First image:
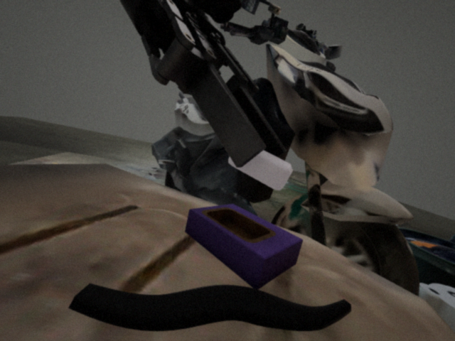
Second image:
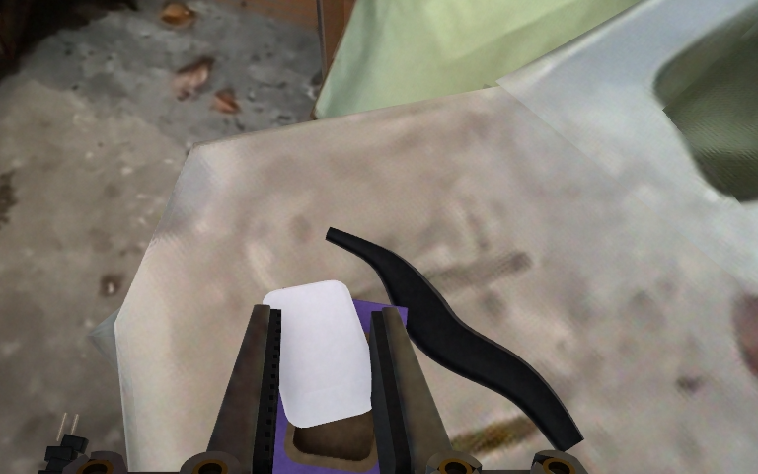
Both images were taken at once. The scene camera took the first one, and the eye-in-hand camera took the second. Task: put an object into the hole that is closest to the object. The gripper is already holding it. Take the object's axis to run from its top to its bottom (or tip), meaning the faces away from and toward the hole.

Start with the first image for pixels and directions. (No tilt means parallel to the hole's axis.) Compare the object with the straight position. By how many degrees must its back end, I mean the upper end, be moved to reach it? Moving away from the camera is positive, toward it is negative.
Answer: +7°
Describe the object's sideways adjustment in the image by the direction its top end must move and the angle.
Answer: Left, 13°
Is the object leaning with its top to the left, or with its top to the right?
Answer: Top to the right
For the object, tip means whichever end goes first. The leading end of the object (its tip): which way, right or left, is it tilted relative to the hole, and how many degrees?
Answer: Left, 13°
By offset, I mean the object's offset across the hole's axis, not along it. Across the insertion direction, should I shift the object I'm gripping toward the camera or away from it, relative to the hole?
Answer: I should shift it toward the camera.
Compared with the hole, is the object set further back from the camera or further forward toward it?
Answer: Further back
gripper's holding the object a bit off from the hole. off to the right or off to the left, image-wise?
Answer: to the right
